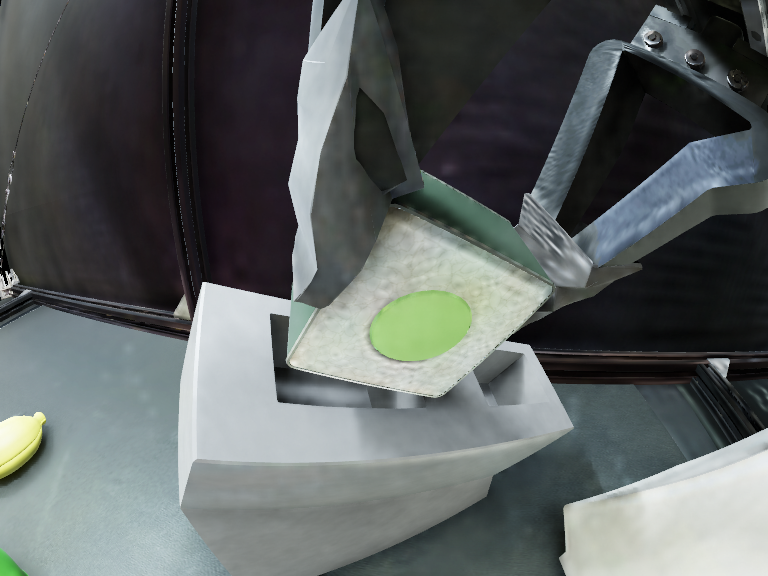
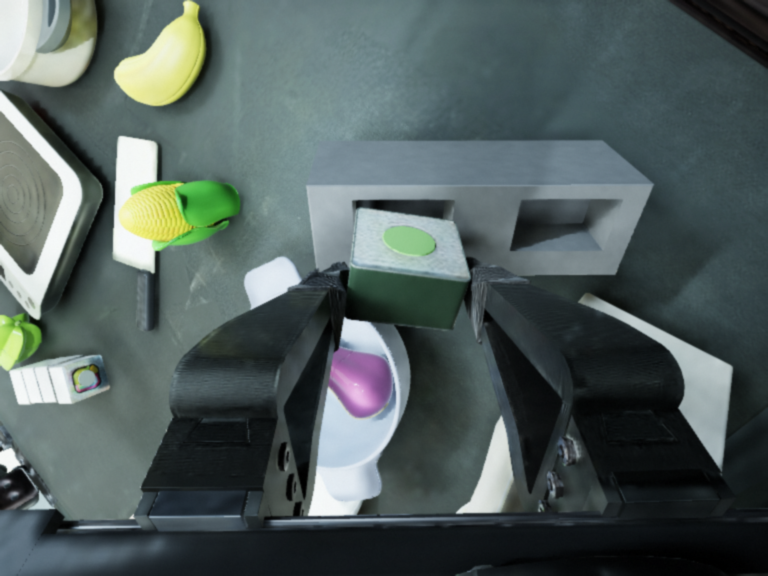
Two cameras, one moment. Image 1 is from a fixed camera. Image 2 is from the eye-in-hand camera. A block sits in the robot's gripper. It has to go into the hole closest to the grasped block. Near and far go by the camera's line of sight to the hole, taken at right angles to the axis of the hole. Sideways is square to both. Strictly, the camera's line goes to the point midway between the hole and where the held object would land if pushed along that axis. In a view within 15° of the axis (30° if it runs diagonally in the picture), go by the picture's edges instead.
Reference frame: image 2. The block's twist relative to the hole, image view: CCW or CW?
CW
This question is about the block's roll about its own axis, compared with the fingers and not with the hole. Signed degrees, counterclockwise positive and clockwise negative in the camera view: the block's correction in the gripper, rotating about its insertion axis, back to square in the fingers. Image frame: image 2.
9°
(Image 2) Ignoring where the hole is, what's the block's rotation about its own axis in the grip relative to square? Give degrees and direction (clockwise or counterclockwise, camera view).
9° clockwise
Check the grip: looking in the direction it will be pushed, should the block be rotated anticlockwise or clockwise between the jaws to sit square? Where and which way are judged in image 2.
It should be rotated anticlockwise between the jaws.
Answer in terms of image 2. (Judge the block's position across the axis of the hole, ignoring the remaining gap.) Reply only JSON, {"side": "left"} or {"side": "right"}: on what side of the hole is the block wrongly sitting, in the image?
{"side": "left"}
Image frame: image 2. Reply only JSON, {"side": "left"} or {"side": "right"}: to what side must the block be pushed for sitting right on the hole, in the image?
{"side": "right"}
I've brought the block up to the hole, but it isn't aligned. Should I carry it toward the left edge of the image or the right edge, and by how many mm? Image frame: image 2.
The right edge, 0.8 mm
